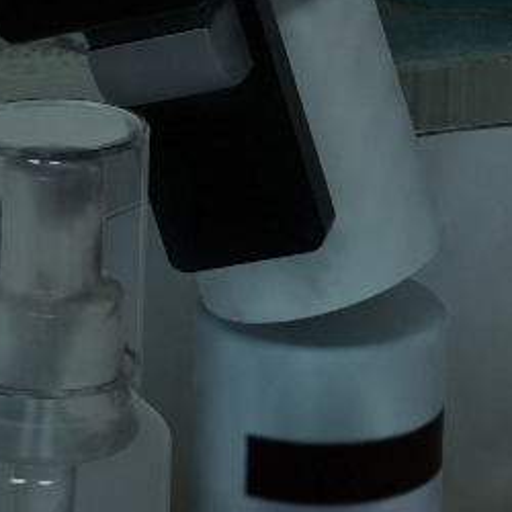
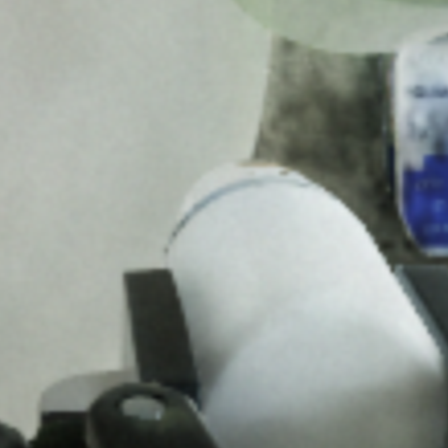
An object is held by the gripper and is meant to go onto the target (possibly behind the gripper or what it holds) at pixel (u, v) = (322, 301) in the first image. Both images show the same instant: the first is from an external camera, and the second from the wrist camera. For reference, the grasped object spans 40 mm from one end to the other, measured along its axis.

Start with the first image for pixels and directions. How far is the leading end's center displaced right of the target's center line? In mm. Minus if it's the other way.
+0.1
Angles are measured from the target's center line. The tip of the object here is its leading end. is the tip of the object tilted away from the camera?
yes
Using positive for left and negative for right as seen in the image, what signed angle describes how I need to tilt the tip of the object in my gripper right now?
18.0°
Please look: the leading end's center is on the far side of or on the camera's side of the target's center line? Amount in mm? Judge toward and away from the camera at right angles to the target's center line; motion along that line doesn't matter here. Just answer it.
0.0 mm
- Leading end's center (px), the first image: (324, 263)
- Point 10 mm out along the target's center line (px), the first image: (324, 231)
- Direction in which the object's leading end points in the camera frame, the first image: [0.28, 0.89, 0.36]
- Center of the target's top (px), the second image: (266, 281)
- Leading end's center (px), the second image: (268, 285)
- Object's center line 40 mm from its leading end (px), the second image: (319, 423)
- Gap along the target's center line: 5.4 mm
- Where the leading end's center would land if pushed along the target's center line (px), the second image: (266, 280)
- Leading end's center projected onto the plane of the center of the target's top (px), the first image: (323, 301)
